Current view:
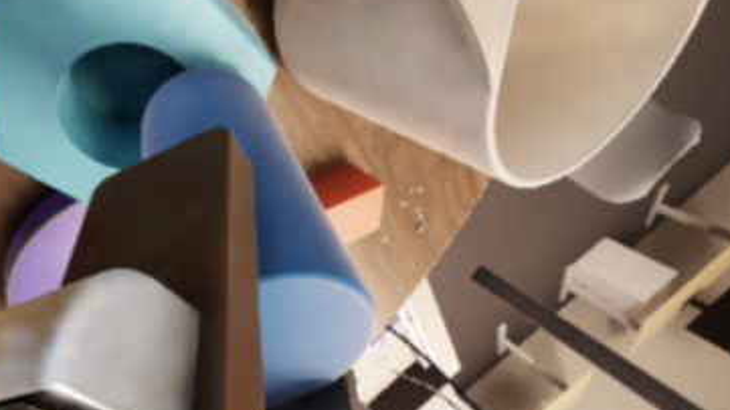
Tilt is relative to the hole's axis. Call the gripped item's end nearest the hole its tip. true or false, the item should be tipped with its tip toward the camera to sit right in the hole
true
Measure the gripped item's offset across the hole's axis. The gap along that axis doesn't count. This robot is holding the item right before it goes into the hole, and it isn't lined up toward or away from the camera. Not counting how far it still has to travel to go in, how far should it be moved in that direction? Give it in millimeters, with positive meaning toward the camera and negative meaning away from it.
+3.4 mm
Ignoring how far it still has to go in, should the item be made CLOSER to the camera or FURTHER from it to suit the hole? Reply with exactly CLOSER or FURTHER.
CLOSER
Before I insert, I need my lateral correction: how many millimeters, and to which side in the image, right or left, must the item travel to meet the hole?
16.4 mm, left
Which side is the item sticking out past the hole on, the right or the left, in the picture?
right
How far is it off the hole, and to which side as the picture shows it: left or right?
16.4 mm to the right
